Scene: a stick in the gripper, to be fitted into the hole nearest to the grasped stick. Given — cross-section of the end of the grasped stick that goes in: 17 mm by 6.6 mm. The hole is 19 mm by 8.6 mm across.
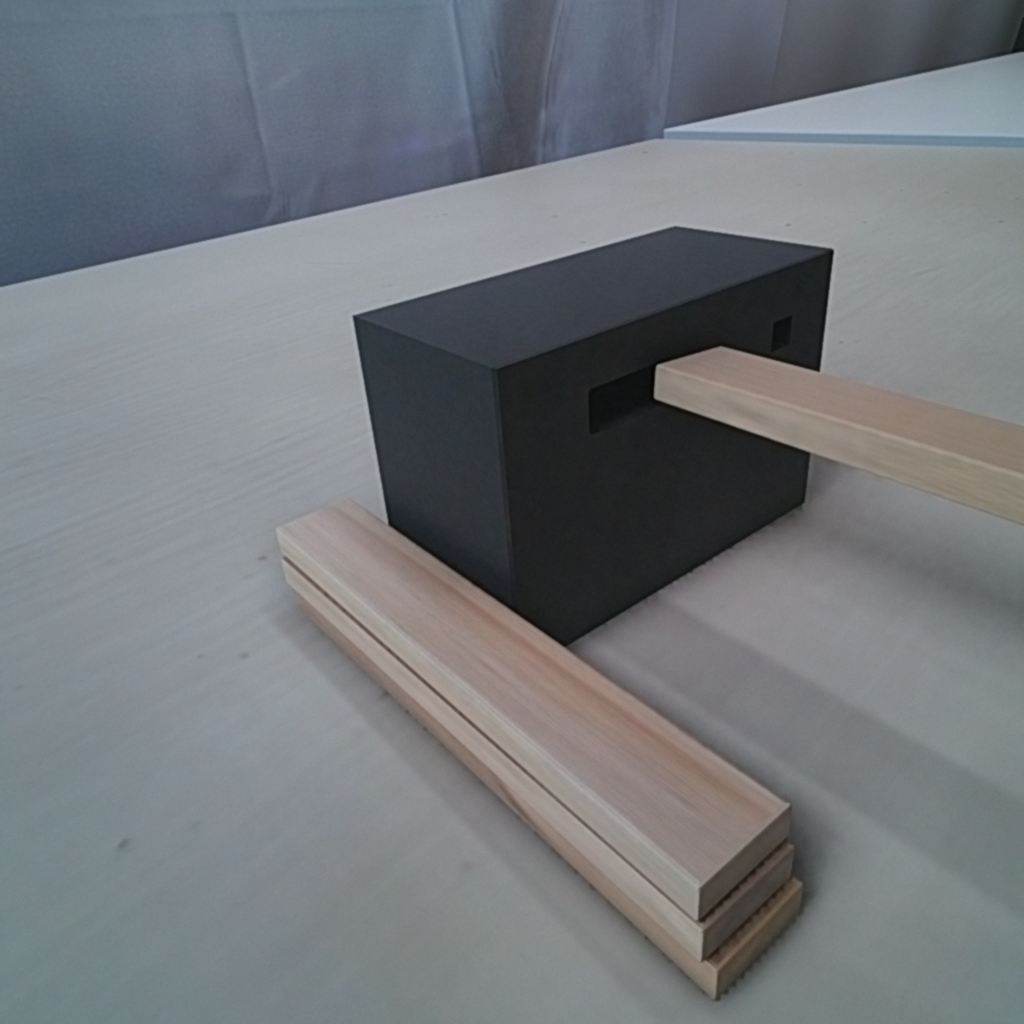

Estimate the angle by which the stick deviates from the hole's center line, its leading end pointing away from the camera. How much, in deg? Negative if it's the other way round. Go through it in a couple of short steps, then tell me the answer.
If it were straight, the stick would be seen about 53° from end-on
It's seen about 53° from end-on
Its tail end leans 53 - 53 = 0°
Answer: 0

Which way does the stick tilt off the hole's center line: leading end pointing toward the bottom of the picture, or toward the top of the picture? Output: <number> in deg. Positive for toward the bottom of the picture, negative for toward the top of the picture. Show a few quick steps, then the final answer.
Leading end at (687, 371)
50 mm back along its center line: (976, 458)
If it were straight, that would be at (977, 458)
The difference has a component of 0.1 px toward the top of the picture
At about 7.74 px/mm, that's 0.1 / 7.74 = 0.0 mm
Its tail end leans asin(0.0 / 50) = 0° that way
Answer: 0

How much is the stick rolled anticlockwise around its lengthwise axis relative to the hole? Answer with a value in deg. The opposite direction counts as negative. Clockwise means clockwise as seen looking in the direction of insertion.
-4

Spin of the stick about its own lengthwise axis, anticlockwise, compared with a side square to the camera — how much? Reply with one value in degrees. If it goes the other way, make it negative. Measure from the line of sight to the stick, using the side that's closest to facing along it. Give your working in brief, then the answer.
Across its leading end, its midline runs from (686, 389) to (688, 354)
Square to the camera, that would run from (681, 389) to (693, 354)
So it's rolled about 22° anticlockwise
Answer: 22

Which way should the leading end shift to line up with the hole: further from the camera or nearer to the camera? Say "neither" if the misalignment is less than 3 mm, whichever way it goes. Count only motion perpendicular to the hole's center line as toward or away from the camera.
Nearer

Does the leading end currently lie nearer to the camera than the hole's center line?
No

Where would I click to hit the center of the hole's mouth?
(629, 397)

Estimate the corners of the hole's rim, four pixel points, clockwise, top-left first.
(588, 390), (667, 358), (666, 404), (589, 437)

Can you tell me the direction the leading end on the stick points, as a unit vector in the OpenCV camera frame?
[-0.62, -0.35, 0.70]

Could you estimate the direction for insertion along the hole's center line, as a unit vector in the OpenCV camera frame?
[-0.63, -0.35, 0.70]

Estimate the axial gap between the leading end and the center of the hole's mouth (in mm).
2.6

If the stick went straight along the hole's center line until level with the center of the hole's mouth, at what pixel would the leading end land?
(676, 368)

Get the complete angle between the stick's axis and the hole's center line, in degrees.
0
